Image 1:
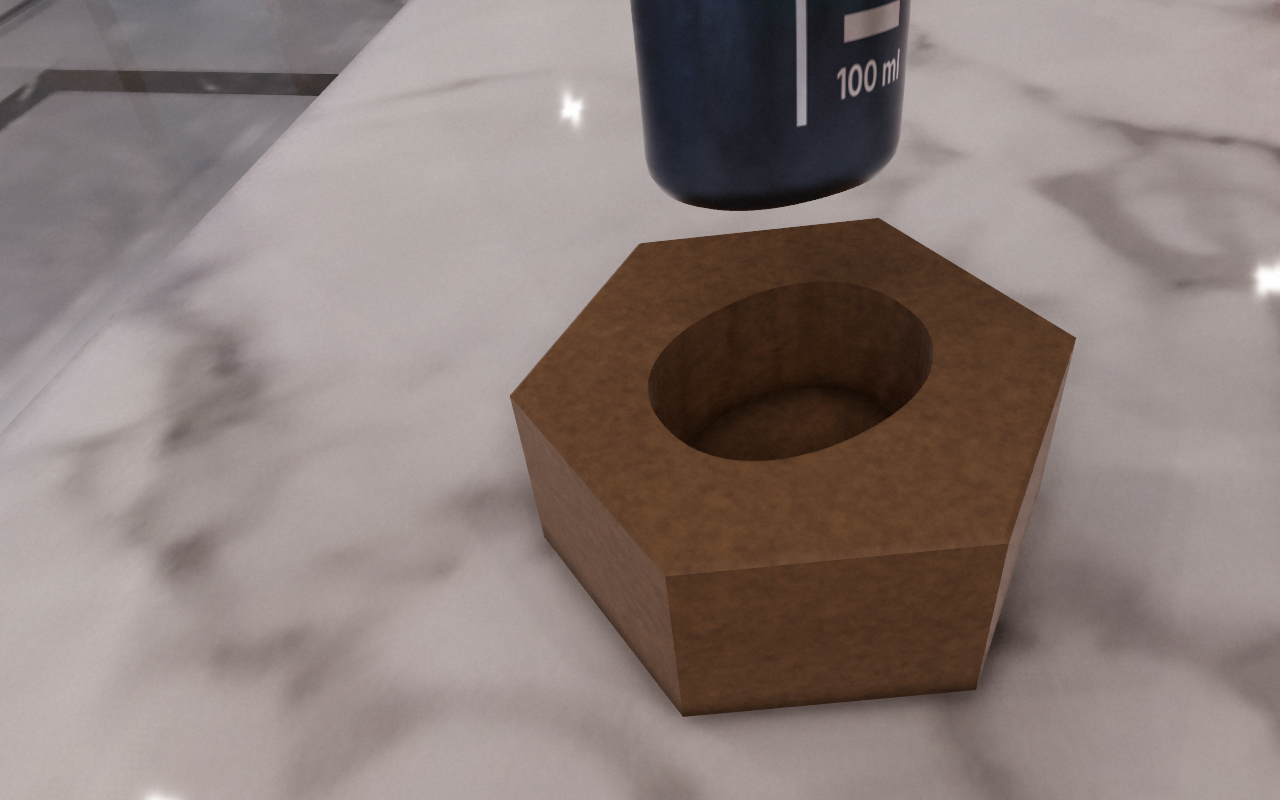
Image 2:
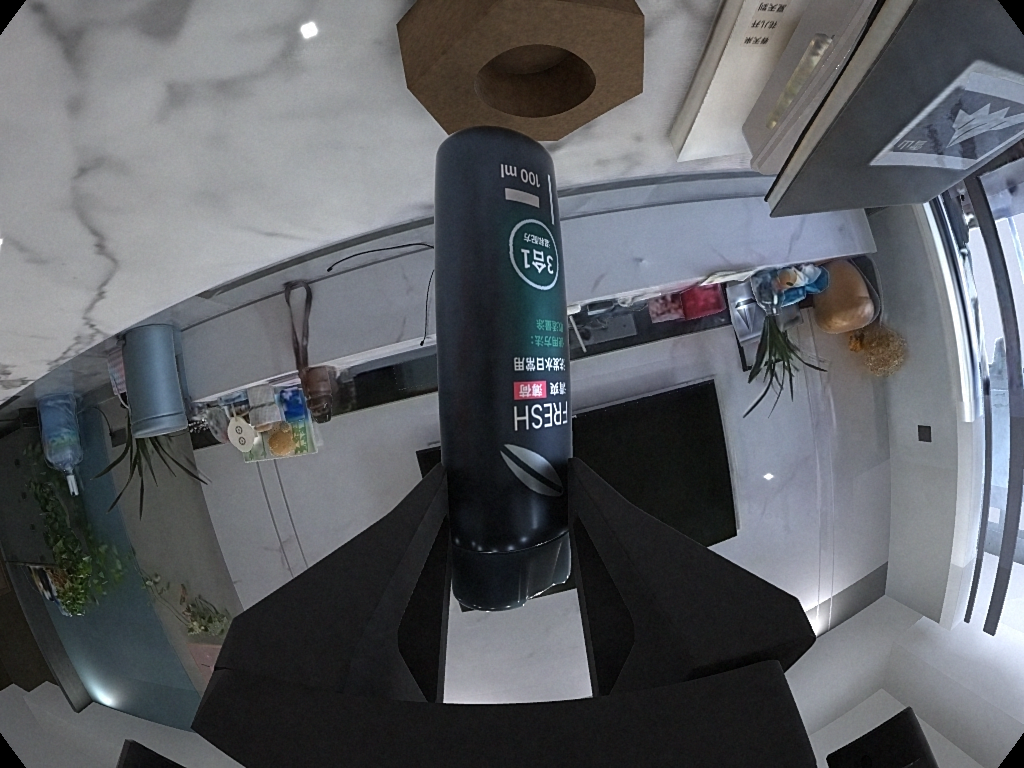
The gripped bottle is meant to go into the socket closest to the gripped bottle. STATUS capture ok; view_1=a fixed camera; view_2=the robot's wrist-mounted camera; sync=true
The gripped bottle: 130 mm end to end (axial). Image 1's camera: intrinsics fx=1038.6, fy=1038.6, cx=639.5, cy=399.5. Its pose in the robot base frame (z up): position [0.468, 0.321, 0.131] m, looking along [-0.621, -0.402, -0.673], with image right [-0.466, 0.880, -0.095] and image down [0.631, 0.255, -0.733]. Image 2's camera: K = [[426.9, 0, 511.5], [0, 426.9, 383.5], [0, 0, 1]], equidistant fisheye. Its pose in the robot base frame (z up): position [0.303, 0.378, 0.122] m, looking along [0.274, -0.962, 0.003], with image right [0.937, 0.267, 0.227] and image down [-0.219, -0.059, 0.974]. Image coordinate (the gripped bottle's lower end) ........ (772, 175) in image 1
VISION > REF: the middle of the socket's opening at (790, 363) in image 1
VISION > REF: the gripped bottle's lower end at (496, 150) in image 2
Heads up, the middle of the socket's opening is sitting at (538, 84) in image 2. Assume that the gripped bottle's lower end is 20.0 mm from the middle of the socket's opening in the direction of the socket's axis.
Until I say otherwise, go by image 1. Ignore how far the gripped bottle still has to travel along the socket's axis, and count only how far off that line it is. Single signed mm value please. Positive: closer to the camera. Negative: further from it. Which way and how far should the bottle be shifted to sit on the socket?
18.4
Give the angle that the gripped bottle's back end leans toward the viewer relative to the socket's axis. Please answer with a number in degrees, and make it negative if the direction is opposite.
-10.5
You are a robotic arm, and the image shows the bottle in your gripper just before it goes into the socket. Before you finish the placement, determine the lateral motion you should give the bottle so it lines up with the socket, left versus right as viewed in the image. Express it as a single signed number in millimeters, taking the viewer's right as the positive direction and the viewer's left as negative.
+2.5 mm
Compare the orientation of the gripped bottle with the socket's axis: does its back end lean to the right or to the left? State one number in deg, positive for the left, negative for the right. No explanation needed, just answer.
-1.5
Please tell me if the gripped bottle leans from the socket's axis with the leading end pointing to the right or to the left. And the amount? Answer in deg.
1.5° left
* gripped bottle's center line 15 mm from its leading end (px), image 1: (774, 70)
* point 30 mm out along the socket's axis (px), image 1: (791, 181)
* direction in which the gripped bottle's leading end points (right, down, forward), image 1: [0.05, 0.84, 0.53]
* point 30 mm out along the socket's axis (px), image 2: (563, 159)
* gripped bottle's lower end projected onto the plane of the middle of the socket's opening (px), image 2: (482, 102)
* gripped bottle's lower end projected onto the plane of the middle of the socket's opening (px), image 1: (773, 287)
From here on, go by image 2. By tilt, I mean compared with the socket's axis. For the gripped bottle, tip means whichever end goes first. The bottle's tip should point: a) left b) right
a
